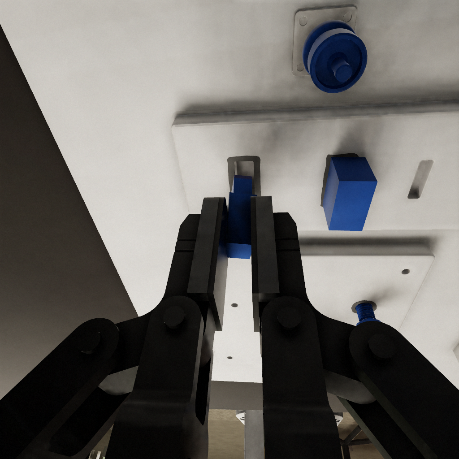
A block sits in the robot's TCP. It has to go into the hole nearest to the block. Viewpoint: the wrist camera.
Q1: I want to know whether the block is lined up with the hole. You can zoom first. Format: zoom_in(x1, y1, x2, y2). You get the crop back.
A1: zoom_in(160, 110, 320, 270)
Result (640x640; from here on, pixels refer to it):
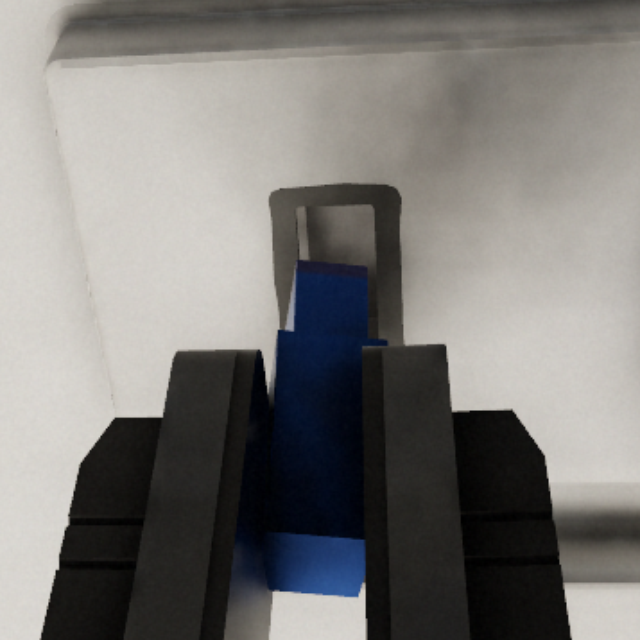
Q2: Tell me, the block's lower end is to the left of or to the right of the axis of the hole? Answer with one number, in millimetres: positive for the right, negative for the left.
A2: -1.6
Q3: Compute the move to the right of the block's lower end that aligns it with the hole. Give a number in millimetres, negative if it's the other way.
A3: 1.6
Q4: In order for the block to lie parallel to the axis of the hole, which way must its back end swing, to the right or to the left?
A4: left
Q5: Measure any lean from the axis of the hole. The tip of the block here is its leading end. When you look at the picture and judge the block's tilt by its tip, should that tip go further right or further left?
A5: The tip should go further right.
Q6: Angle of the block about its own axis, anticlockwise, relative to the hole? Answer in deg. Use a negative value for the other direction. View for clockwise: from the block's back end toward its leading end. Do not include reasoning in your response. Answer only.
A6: -11
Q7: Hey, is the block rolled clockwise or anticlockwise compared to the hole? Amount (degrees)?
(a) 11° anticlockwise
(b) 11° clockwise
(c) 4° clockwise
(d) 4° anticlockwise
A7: b
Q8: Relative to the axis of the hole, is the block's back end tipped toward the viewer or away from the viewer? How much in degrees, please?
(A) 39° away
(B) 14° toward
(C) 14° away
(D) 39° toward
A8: C
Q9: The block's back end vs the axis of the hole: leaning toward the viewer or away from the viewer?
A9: away
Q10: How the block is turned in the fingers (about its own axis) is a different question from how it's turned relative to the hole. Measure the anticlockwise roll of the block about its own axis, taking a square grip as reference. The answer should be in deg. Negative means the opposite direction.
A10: -11
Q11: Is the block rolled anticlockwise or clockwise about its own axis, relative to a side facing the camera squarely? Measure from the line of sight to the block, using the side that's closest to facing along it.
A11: clockwise
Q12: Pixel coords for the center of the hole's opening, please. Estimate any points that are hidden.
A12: (339, 294)
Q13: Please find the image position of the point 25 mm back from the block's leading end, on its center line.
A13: (314, 556)
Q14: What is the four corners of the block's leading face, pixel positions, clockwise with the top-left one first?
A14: (296, 259), (368, 266), (339, 391), (276, 385)
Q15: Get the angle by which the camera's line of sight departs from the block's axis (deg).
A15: 48°
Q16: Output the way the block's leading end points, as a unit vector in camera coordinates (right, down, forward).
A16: [0.04, -0.82, 0.57]
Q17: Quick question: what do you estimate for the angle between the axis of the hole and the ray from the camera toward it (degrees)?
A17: 33°
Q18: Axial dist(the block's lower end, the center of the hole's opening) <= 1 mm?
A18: no
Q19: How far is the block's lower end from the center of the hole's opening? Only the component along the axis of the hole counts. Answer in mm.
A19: 5.6 mm
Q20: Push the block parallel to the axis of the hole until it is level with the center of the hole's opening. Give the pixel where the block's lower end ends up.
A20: (322, 296)
